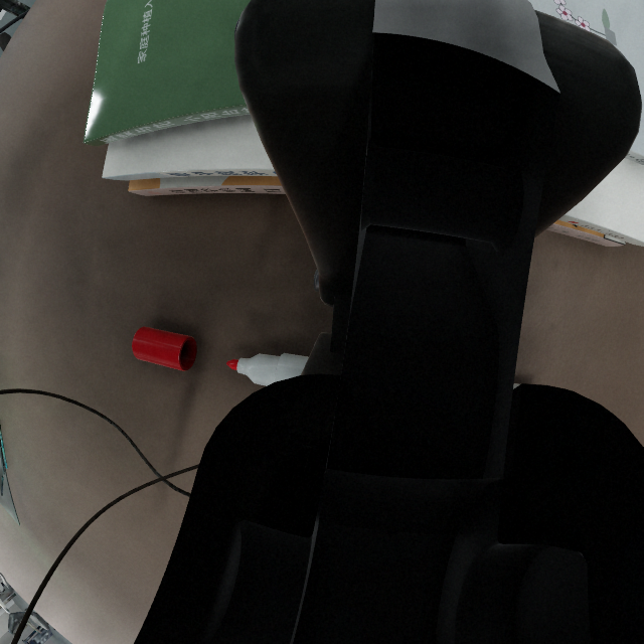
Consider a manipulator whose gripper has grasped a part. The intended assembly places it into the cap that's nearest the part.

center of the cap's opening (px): (188,353)
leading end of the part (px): (227,363)
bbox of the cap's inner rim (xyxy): [180, 339, 195, 368]
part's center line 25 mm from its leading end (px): (282,372)
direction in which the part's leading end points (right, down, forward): [-0.98, -0.13, 0.14]
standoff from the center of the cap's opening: 22.2 mm
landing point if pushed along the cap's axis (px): (184,353)
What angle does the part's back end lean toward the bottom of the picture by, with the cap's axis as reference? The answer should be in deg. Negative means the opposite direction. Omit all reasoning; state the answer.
-1
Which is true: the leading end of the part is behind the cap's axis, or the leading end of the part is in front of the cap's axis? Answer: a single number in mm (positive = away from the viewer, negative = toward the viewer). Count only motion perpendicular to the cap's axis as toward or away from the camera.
-3.6
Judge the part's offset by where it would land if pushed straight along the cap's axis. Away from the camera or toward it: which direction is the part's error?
Toward the camera.
